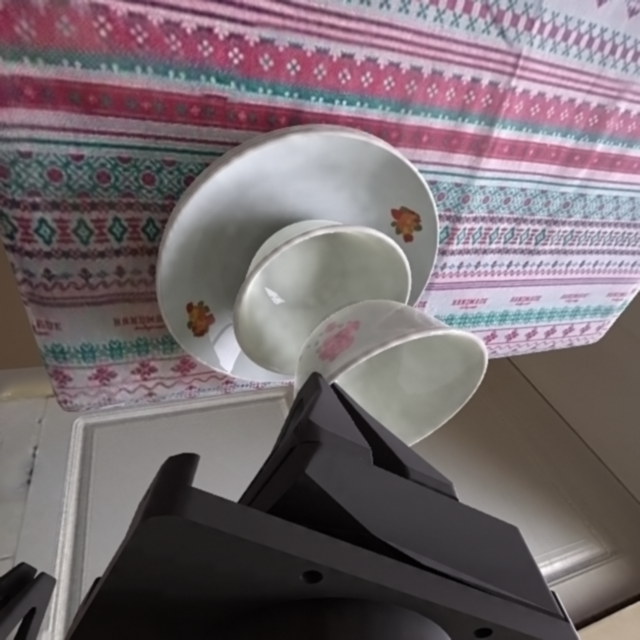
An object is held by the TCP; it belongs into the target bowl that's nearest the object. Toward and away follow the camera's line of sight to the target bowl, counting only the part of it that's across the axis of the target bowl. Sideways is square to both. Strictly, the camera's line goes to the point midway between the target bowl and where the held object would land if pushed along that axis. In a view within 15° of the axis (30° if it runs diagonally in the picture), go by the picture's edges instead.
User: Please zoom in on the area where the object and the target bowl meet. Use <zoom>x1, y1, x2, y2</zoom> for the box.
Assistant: <zoom>140, 70, 490, 420</zoom>
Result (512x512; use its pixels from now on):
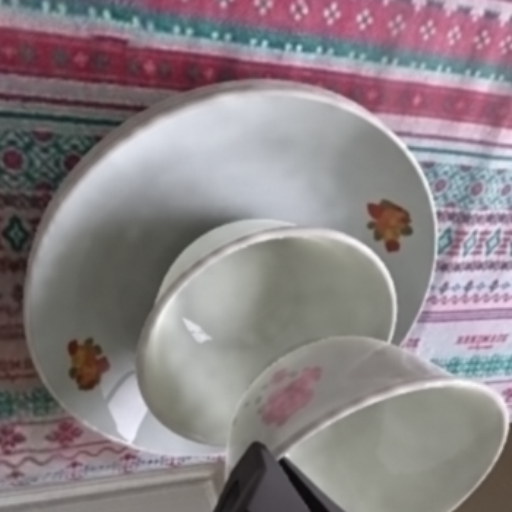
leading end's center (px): (306, 388)
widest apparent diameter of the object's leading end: 134 px
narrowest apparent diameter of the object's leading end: 81 px
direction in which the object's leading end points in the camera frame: [-0.36, -0.66, 0.66]
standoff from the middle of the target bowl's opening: 11.0 mm
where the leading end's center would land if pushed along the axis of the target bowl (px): (296, 370)
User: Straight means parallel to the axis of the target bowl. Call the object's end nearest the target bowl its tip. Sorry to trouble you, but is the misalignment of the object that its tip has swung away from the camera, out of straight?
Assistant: No
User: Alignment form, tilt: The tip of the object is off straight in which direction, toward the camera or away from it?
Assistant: The tip is off straight by 4° toward the camera.
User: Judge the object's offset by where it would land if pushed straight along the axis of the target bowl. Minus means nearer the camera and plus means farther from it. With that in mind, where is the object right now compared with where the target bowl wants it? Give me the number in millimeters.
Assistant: +15.1 mm
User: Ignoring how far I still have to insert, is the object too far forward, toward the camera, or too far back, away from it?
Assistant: It's too far back.
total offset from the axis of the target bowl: 15.7 mm
